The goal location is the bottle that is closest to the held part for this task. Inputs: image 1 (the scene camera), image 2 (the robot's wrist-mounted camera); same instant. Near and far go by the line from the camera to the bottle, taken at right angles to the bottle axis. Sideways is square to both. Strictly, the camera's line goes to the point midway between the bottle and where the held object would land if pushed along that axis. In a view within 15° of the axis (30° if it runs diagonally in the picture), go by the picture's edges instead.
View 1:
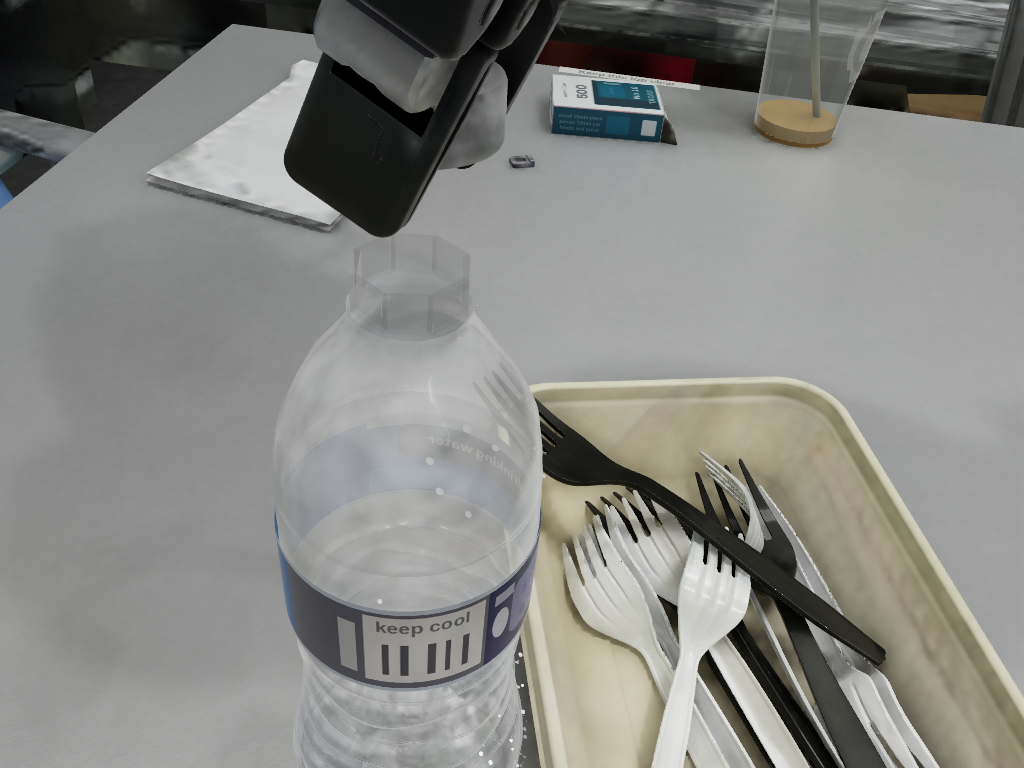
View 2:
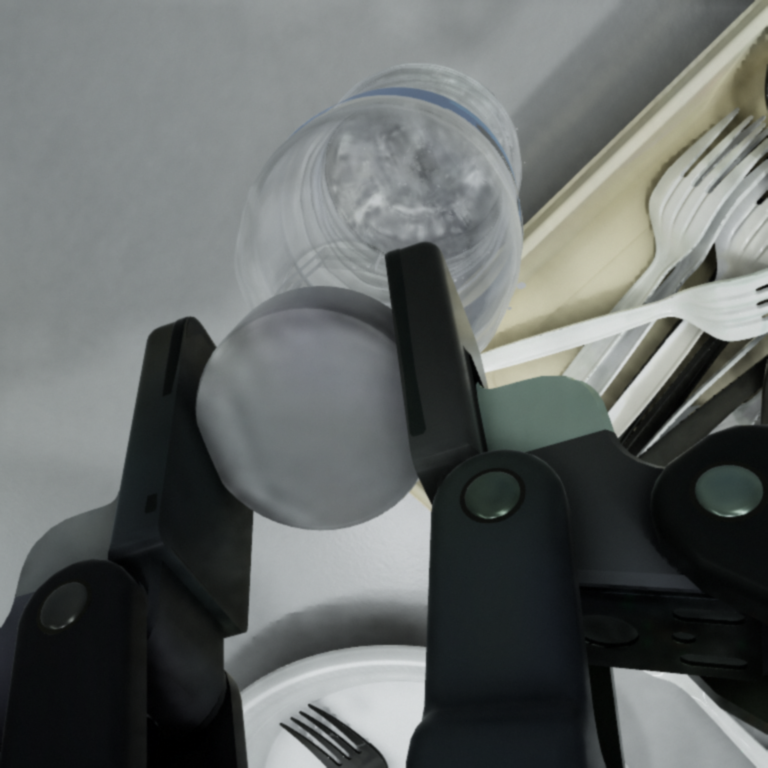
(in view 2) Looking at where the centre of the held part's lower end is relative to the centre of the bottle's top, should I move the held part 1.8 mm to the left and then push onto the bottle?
Not yet. Tilt the held part's back end 4 deg away from the viewer, pivoting on its leading end. Then make that move, and slide it straight on.
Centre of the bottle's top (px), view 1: (410, 264)
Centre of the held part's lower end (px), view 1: (420, 139)
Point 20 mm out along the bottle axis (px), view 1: (411, 167)
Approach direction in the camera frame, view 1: [-0.07, 0.77, 0.64]
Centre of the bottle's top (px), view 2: (342, 329)
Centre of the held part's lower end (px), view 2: (327, 392)
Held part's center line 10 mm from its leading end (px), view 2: (315, 419)
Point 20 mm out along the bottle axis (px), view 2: (320, 375)
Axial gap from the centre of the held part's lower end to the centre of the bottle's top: 24.9 mm
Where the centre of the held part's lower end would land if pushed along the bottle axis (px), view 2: (353, 332)
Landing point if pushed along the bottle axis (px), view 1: (418, 261)
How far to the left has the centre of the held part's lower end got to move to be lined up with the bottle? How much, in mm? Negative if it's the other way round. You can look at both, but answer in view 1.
+1.5
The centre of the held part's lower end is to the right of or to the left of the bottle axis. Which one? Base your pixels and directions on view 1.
Right
